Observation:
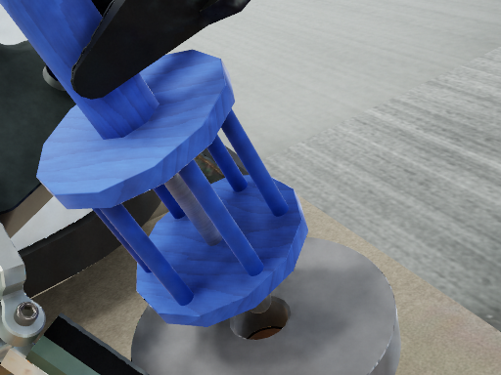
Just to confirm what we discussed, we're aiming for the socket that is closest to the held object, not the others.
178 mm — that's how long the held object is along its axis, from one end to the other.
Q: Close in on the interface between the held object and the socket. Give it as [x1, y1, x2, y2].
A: [170, 210, 330, 370]
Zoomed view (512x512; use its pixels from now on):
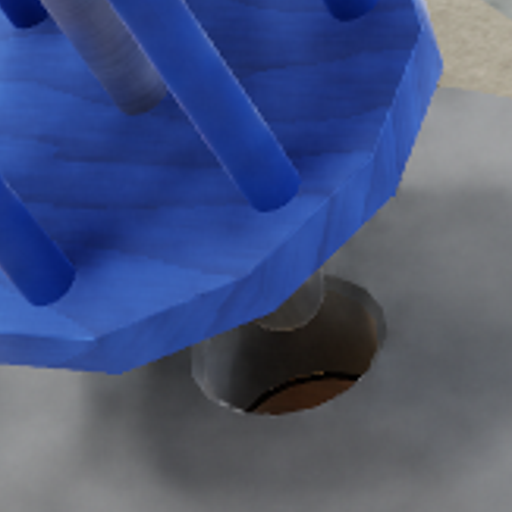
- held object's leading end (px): (298, 312)
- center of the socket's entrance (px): (288, 343)
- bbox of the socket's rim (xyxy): [198, 280, 379, 410]
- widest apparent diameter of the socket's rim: 185 px
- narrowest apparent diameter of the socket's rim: 122 px
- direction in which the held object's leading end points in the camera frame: [0.42, 0.69, 0.59]
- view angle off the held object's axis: 44°
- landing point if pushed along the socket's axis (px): (304, 332)
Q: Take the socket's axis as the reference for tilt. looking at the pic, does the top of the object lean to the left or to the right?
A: left
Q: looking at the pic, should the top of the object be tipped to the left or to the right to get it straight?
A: right
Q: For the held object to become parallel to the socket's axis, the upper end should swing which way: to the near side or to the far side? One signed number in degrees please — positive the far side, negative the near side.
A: 7
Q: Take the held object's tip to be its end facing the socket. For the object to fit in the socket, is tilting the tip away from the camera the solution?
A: No
